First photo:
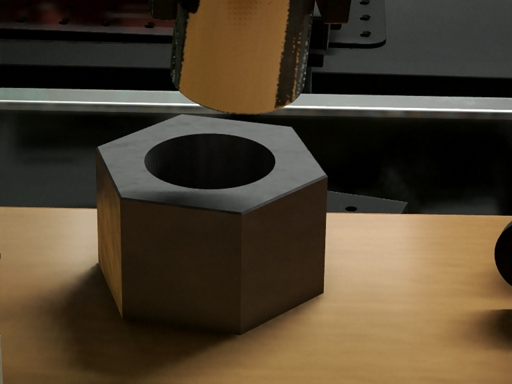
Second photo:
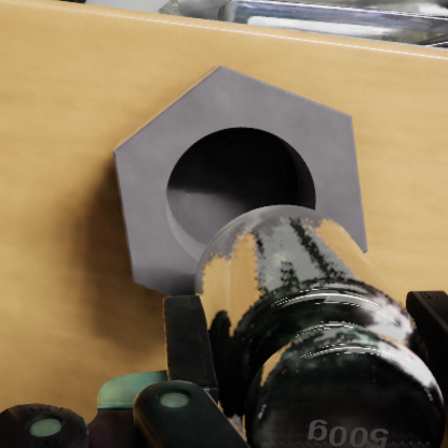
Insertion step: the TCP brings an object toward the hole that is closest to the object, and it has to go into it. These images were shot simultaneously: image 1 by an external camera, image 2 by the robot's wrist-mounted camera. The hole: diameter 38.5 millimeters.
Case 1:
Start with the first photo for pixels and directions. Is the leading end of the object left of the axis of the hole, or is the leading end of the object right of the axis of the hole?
Right

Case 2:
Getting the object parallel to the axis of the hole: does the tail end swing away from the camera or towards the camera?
Away

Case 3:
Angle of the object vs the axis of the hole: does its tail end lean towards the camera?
Yes

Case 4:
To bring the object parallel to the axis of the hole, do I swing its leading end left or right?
Right

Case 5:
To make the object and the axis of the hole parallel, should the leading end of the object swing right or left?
Right

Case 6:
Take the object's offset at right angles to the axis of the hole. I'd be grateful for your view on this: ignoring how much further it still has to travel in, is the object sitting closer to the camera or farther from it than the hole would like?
closer

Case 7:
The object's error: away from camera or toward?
Toward the camera.
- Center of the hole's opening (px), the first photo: (209, 160)
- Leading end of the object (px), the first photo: (236, 80)
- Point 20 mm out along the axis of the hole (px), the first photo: (210, 97)
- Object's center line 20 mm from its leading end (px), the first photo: (243, 17)
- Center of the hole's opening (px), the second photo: (240, 201)
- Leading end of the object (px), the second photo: (278, 282)
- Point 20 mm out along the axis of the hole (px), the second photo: (247, 214)
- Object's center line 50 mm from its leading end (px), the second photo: (333, 400)
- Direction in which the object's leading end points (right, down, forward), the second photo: [0.01, -0.29, 0.96]
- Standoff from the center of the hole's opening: 31.1 mm
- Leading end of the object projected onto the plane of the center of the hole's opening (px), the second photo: (262, 253)
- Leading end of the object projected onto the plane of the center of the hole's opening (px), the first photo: (235, 179)

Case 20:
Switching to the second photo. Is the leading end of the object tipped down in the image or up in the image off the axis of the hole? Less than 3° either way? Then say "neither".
Up
